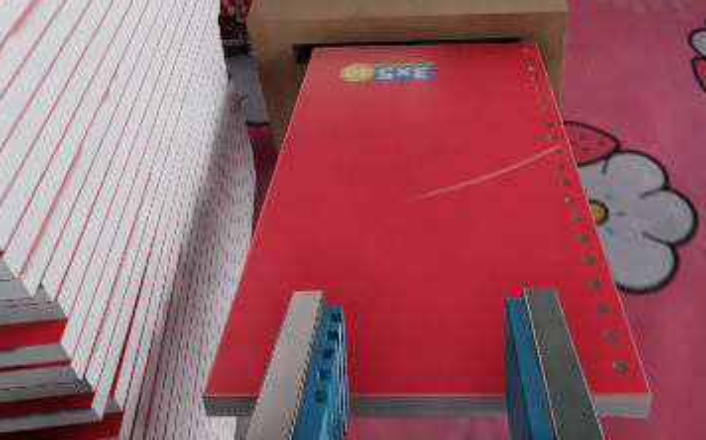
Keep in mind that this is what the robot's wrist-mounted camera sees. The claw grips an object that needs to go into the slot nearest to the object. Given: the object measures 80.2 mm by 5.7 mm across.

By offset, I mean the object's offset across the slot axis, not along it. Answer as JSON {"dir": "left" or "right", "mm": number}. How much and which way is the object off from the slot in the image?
{"dir": "right", "mm": 6.7}

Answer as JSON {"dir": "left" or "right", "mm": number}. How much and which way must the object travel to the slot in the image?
{"dir": "left", "mm": 6.7}

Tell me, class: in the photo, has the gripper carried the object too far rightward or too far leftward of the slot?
It has carried it too far rightward.

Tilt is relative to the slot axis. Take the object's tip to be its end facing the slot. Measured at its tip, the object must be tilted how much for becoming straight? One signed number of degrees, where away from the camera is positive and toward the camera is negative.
-10°

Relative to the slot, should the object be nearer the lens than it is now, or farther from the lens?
Farther
